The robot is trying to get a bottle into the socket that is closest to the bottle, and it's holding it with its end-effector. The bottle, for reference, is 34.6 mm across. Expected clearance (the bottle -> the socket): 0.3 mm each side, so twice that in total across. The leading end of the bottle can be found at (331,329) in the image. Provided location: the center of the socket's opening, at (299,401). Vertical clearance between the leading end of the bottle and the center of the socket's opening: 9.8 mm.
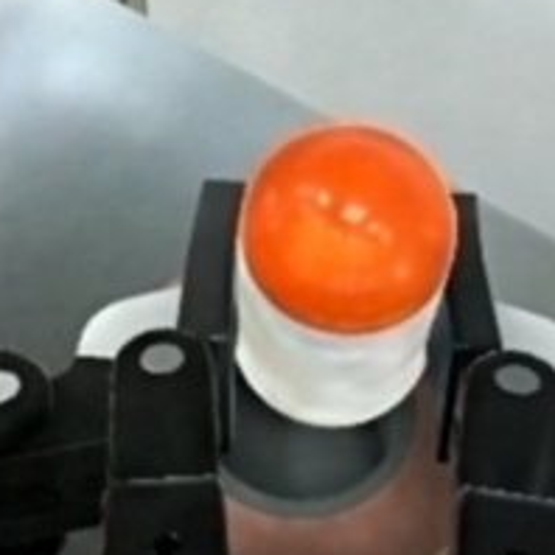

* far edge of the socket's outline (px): (313,315)
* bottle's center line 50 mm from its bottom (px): (350,220)
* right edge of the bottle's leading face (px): (428,343)
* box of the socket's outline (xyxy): [199, 314, 399, 500]
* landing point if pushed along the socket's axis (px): (326,356)
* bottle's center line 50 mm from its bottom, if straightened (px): (360,149)
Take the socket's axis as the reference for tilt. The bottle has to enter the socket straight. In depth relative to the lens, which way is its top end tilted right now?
Toward the lens
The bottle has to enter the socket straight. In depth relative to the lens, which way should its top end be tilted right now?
Away from the lens
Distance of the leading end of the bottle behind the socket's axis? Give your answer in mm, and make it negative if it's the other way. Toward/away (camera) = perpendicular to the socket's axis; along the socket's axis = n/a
9.6
